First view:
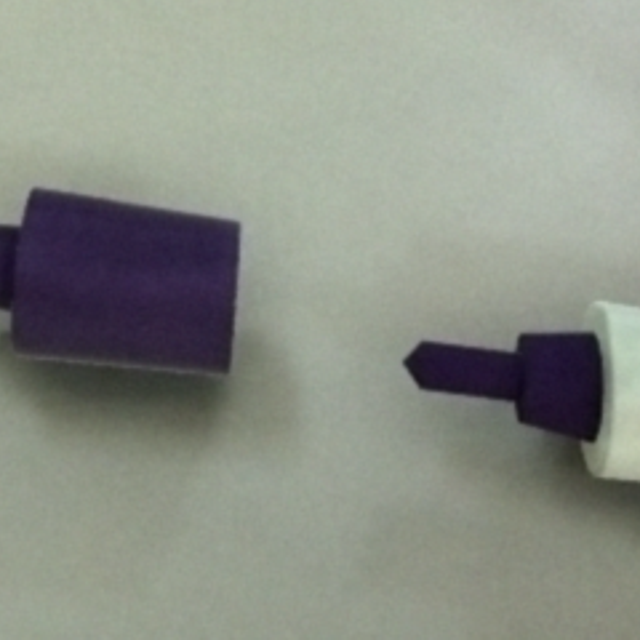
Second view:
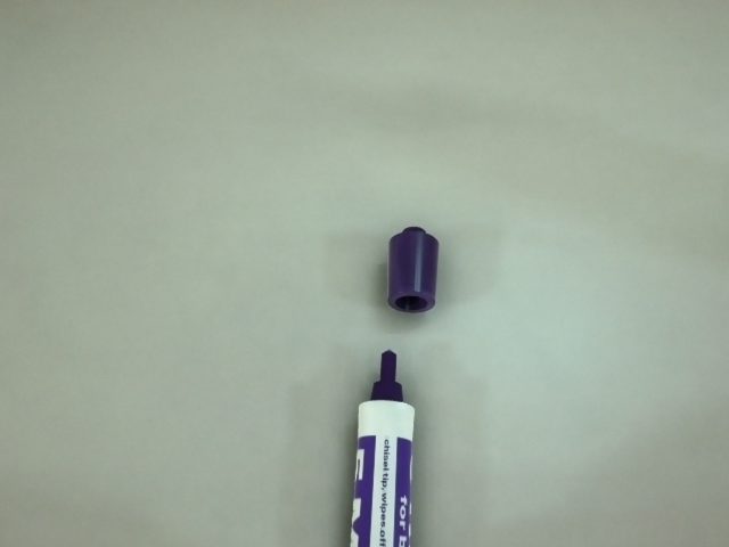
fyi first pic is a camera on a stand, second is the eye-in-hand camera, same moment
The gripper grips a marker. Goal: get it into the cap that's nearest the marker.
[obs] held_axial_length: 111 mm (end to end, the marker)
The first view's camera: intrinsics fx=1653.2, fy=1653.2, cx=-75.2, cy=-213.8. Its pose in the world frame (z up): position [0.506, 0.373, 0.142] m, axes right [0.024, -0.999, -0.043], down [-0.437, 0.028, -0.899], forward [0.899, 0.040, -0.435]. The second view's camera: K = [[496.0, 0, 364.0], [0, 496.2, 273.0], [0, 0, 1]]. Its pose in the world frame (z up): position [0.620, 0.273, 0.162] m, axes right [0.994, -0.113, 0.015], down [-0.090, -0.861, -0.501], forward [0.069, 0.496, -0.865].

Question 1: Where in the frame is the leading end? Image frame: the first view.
(401, 362)
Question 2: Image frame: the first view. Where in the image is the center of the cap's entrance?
(236, 298)
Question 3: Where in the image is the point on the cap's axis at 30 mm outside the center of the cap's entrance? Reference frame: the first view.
(521, 335)
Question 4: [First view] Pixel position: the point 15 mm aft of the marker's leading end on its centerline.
(551, 381)
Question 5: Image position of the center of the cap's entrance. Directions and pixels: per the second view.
(411, 303)
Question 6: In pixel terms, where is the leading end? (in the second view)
(389, 348)
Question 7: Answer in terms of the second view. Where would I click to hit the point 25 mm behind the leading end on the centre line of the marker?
(385, 427)
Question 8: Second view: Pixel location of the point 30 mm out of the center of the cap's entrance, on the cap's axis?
(407, 388)
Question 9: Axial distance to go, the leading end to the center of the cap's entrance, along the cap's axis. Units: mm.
17.3 mm
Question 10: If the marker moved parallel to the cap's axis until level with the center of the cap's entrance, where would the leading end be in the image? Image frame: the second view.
(392, 301)
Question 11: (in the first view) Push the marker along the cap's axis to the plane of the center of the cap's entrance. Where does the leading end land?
(233, 339)
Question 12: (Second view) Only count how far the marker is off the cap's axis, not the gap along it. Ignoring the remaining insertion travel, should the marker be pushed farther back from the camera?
Yes.
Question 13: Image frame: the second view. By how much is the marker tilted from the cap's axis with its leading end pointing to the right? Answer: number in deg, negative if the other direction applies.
-1
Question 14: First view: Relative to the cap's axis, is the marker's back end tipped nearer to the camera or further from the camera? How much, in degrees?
1 deg further
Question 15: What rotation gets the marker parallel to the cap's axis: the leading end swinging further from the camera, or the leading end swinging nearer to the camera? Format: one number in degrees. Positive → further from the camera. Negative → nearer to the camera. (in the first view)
1
